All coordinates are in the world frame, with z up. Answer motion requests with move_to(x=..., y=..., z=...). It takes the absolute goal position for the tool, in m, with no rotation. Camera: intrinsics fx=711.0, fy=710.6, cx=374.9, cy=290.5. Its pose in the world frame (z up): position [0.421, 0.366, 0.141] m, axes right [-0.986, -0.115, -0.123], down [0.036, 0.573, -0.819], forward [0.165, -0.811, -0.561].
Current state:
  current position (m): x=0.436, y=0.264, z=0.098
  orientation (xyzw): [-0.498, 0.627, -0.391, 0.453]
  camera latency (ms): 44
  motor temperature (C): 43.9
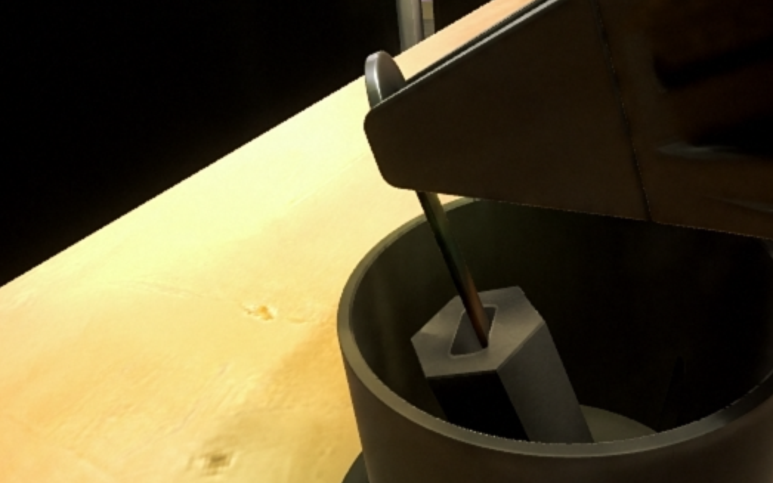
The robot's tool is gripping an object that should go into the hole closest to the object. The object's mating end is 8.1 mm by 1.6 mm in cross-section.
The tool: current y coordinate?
0.264 m

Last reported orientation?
[-0.498, 0.627, -0.391, 0.453]

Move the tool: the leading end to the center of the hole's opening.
move_to(x=0.438, y=0.260, z=0.097)
